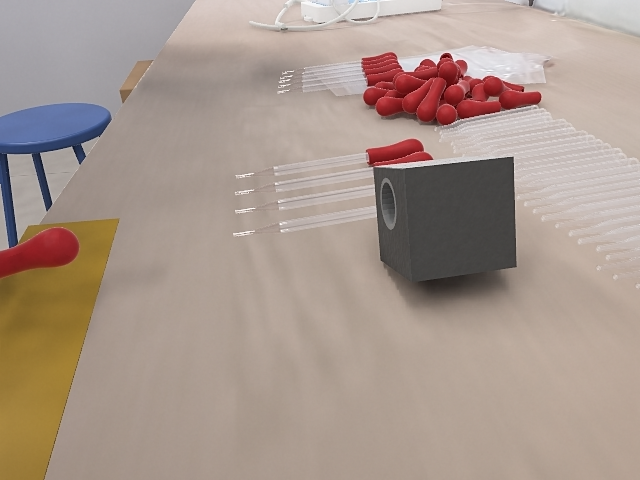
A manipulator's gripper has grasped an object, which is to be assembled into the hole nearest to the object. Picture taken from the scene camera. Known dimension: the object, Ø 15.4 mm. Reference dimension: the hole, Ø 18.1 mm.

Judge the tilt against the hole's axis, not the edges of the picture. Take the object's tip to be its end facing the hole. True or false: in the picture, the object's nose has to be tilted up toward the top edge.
False

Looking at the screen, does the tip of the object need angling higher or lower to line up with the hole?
Lower

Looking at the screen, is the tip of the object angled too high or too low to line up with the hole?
Too high

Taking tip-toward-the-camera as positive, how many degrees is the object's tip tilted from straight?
20 degrees
